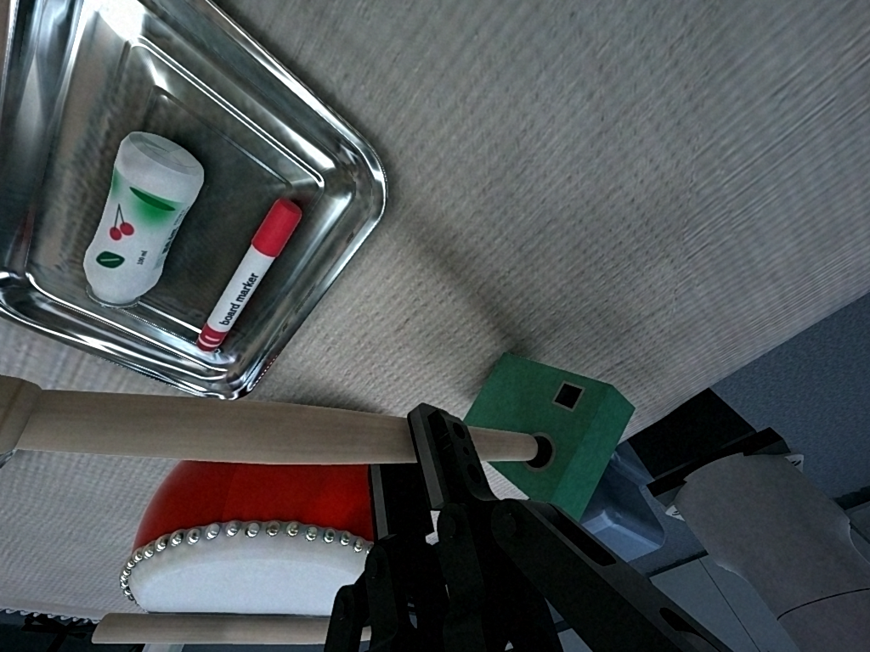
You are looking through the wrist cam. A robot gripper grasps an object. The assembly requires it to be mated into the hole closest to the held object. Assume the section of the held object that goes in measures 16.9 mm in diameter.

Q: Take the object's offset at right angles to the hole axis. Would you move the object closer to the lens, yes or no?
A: Yes

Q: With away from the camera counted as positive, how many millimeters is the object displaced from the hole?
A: 3.2 mm

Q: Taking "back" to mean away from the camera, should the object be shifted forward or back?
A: forward

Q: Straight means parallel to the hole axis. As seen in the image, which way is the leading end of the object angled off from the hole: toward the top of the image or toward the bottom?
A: top

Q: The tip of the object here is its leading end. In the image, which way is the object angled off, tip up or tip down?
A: Tip up

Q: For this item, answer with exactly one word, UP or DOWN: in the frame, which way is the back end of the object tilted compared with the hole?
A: DOWN

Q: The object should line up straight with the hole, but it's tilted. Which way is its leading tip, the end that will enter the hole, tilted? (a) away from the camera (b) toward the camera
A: a

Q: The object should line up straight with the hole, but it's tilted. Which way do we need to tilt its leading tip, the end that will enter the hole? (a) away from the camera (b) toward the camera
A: b

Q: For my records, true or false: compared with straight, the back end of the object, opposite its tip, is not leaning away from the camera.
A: True
